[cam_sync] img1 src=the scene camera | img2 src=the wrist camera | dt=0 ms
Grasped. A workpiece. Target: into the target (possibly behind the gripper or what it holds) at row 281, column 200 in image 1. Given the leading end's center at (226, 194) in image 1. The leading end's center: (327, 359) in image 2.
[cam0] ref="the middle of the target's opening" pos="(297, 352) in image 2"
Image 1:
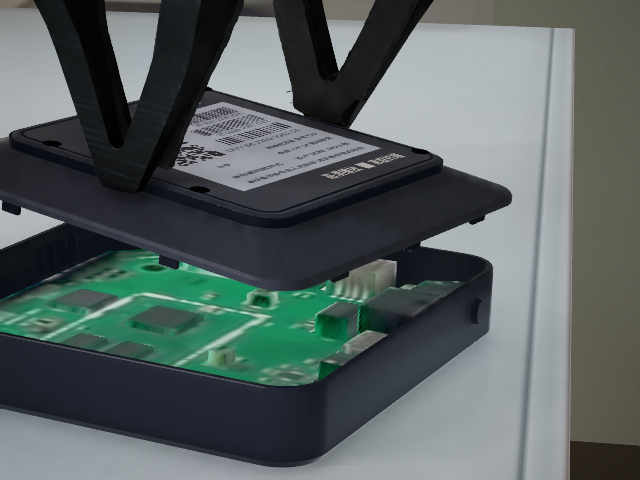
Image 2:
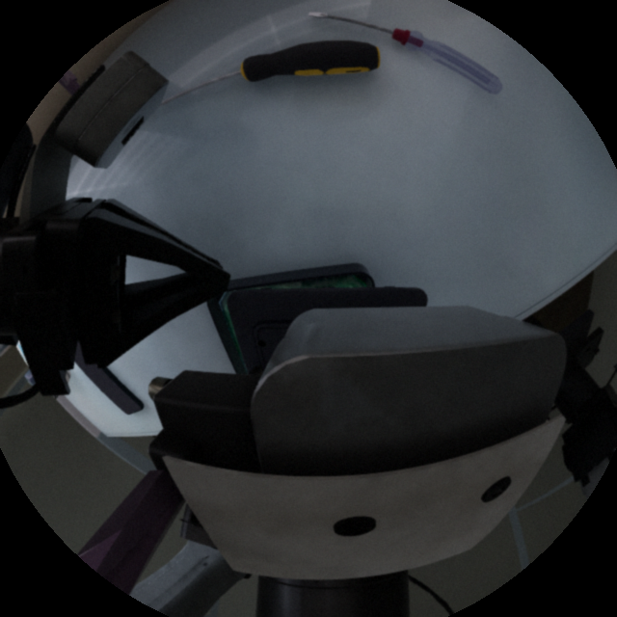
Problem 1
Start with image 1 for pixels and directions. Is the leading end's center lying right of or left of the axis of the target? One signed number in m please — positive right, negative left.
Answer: 0.0058
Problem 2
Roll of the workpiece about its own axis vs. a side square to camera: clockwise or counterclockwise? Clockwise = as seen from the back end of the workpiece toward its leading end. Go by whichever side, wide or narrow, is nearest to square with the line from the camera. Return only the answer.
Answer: clockwise
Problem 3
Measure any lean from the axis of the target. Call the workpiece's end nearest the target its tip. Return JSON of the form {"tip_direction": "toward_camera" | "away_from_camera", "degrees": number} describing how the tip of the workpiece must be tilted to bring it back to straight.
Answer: {"tip_direction": "toward_camera", "degrees": 3}
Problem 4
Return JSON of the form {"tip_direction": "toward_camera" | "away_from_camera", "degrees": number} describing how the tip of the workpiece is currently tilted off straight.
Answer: {"tip_direction": "away_from_camera", "degrees": 3}
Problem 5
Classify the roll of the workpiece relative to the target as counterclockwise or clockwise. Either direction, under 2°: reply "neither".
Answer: clockwise
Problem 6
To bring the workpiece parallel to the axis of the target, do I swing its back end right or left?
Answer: left
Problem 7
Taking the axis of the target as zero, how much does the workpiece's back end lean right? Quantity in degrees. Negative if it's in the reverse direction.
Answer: 5
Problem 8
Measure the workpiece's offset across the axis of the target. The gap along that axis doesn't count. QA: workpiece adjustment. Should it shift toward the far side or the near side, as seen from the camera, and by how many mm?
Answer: Near side, 21.2 mm
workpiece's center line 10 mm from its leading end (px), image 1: (230, 154)
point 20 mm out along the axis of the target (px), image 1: (201, 199)
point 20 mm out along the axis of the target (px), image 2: (295, 372)
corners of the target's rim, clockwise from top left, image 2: (204, 294), (372, 272), (372, 393), (250, 400)
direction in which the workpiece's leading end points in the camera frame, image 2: [0.03, -0.58, 0.82]
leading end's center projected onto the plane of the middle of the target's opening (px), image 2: (327, 344)
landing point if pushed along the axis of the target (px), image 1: (225, 256)
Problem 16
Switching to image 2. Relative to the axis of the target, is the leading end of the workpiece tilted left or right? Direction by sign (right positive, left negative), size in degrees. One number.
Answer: -1
